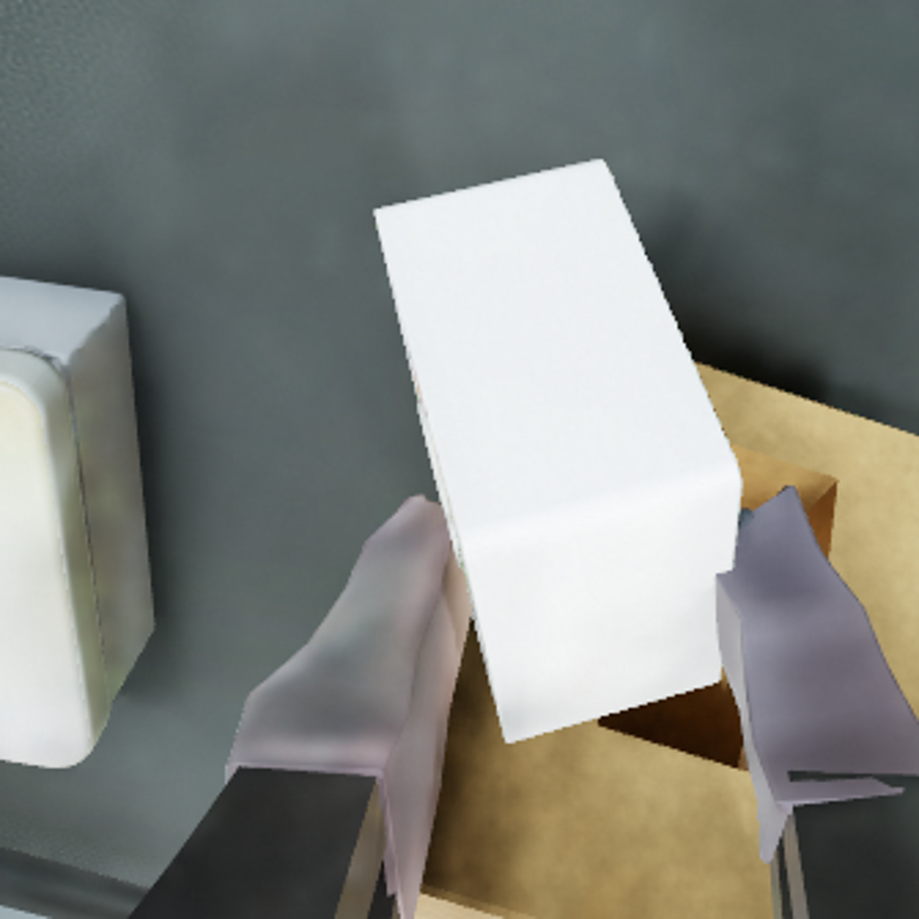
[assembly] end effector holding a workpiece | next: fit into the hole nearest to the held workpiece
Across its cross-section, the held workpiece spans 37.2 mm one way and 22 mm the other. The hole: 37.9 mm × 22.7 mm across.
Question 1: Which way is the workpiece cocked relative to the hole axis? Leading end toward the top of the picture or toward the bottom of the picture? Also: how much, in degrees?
down, 9 degrees
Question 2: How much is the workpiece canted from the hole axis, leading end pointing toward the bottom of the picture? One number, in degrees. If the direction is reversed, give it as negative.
9
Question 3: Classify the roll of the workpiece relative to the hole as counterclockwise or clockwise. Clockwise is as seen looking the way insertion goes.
counterclockwise
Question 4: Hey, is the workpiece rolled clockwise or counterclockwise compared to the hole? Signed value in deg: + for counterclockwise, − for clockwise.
29
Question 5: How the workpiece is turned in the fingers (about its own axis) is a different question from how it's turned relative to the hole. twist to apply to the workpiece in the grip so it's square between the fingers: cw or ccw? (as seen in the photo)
cw
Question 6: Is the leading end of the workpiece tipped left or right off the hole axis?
right
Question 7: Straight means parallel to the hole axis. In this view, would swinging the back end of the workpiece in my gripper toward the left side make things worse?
Yes
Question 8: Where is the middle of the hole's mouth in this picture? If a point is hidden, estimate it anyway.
(726, 593)
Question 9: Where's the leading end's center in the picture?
(563, 555)
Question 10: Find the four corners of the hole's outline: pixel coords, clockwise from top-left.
(666, 422), (841, 479), (794, 786), (593, 724)
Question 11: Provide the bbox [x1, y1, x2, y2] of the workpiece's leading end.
[427, 395, 719, 749]
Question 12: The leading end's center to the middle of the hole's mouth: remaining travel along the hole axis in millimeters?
10 mm
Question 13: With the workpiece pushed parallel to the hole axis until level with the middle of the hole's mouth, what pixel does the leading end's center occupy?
(546, 585)
